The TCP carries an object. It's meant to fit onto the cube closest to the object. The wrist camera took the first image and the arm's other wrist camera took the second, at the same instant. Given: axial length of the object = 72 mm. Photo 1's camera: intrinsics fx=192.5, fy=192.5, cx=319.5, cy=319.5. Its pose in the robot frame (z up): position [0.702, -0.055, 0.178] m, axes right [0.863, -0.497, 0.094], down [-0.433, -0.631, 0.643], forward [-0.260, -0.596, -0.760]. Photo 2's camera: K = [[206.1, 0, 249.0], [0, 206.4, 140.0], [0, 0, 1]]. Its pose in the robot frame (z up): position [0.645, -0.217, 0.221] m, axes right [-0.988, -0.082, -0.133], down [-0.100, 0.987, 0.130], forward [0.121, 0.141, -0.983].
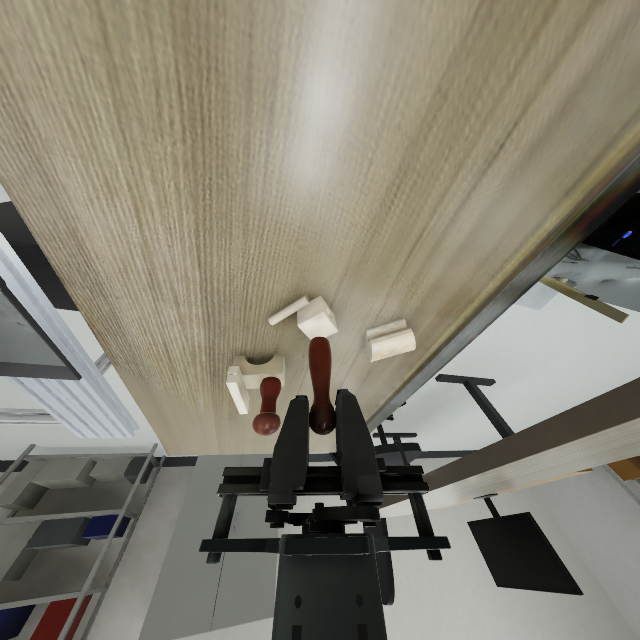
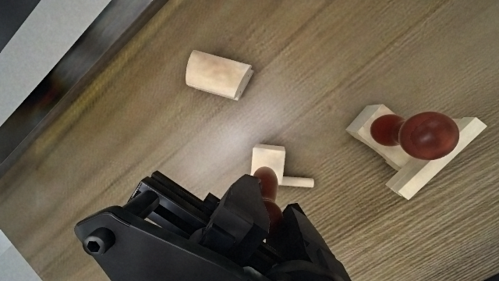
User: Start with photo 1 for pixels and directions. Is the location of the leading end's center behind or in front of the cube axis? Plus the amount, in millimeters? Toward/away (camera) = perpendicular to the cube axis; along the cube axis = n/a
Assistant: in front, 3 mm
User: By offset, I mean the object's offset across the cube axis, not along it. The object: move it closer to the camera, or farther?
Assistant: Farther
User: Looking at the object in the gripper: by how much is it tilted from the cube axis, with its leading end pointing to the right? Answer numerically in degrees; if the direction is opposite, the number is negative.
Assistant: 3
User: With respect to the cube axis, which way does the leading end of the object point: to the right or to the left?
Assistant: right
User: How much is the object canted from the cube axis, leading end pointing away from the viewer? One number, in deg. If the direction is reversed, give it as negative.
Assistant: -1
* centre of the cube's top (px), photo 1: (318, 329)
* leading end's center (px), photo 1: (319, 342)
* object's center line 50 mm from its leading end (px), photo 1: (321, 398)
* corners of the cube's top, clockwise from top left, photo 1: (296, 326), (323, 312), (338, 332), (313, 344)
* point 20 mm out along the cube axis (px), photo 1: (320, 344)
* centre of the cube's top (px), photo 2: (267, 166)
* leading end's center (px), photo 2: (264, 176)
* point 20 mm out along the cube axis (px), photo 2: (266, 172)
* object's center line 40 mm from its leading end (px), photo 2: (264, 198)
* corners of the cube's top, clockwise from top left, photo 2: (252, 148), (285, 151), (282, 184), (249, 180)
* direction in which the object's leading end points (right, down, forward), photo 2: [0.07, -0.15, 0.99]
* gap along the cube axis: 21 mm
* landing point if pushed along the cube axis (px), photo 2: (266, 169)
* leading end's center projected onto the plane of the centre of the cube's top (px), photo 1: (317, 326)
